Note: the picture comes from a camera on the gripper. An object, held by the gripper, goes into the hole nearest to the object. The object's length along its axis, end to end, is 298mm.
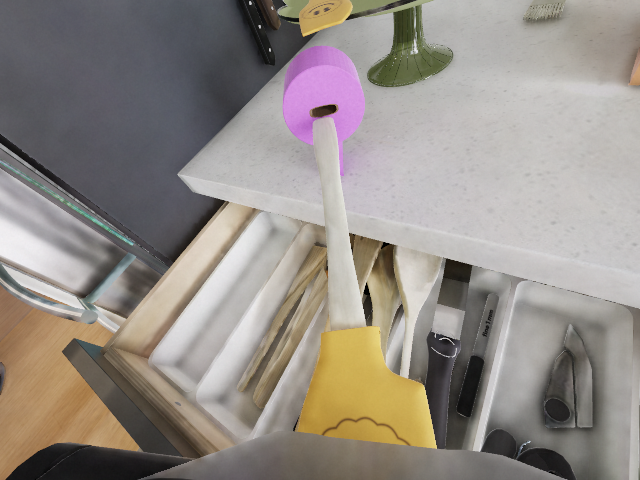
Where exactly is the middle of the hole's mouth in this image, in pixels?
[323, 110]
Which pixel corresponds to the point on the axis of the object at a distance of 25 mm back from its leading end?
[324, 137]
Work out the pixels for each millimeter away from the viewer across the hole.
1.1
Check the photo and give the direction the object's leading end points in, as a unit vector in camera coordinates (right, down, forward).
[-0.06, -0.83, 0.55]
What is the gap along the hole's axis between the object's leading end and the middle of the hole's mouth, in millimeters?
9 mm
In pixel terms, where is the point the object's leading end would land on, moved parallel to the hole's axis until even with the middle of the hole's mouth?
[322, 114]
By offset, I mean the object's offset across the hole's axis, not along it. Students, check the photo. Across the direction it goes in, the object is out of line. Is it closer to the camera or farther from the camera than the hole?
Farther
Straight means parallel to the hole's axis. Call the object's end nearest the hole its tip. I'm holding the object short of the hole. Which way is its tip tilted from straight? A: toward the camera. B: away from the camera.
A
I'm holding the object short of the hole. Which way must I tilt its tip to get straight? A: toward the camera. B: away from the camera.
B
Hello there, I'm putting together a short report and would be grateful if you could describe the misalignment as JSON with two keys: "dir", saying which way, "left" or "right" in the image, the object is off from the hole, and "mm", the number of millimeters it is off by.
{"dir": "left", "mm": 2}
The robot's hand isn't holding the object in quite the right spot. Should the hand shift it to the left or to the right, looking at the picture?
It should shift it to the right.
